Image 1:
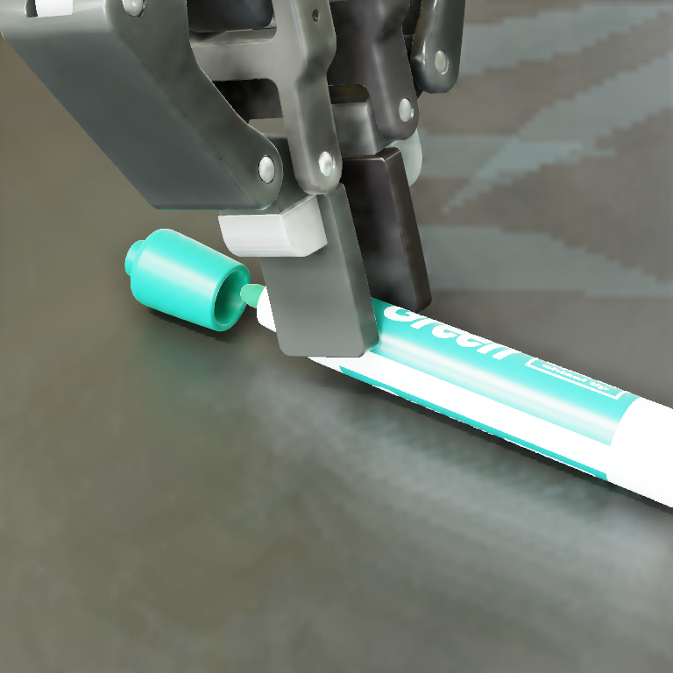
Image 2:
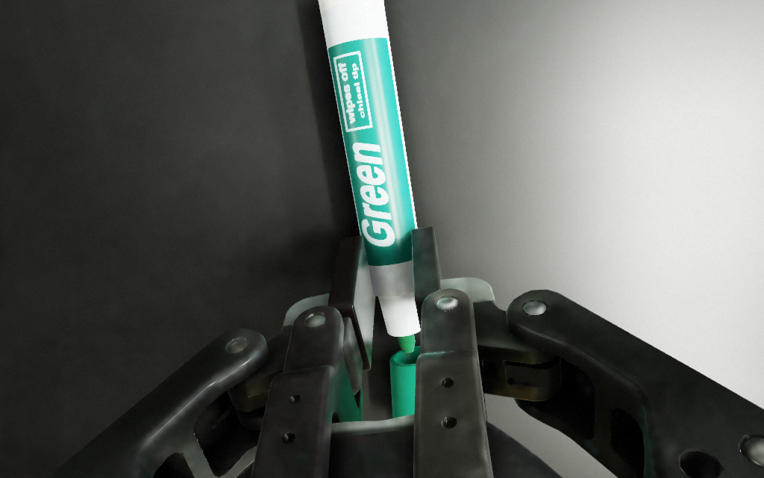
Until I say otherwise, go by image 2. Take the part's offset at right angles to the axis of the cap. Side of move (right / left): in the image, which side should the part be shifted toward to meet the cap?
Right
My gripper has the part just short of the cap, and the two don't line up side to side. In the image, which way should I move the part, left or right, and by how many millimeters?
Right, 1.7 mm
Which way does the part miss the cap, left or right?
left
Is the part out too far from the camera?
No
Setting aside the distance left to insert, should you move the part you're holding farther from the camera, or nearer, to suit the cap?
Farther
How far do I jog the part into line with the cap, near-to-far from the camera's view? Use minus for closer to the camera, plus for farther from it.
+1.7 mm
